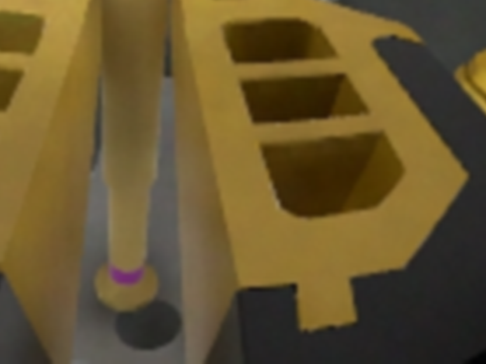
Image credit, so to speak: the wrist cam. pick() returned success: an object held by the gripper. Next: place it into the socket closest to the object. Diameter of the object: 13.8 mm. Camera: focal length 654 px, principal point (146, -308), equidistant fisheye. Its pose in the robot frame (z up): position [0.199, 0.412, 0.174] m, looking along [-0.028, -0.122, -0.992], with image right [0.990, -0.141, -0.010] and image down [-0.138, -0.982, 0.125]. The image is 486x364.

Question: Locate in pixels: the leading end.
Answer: (126, 288)

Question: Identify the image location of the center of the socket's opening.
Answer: (147, 324)

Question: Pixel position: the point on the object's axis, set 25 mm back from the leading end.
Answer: (127, 238)

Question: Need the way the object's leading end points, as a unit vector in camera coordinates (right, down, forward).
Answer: [-0.03, 0.98, 0.19]

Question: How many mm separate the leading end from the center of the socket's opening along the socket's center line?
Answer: 3.4 mm

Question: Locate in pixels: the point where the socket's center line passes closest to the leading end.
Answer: (145, 317)

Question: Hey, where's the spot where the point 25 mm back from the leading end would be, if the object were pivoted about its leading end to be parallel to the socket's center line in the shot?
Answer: (106, 232)

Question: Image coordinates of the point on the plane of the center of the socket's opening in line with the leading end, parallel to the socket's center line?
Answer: (128, 294)

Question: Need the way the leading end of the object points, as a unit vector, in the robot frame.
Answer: [-0.17, -0.98, -0.06]

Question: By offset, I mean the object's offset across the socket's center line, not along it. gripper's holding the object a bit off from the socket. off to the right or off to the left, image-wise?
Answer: to the left

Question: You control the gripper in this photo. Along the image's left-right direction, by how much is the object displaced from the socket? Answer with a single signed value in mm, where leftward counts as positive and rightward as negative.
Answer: +1.9 mm

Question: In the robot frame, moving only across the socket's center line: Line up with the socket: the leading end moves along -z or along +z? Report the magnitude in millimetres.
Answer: 8.9 mm +z

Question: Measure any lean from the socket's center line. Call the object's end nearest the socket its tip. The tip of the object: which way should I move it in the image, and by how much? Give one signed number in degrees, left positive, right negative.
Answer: -8.5°

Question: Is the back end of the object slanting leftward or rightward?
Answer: It slants rightward.

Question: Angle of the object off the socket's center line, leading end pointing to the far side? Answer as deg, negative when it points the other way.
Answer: 6.4

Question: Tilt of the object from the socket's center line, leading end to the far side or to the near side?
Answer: Far side

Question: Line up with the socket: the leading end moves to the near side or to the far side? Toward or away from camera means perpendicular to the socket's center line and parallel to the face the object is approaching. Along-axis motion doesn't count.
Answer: Near side

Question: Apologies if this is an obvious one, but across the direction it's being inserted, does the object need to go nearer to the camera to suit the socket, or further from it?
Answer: nearer

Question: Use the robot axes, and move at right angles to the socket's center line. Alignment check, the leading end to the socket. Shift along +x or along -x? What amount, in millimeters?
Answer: 4.5 mm +x
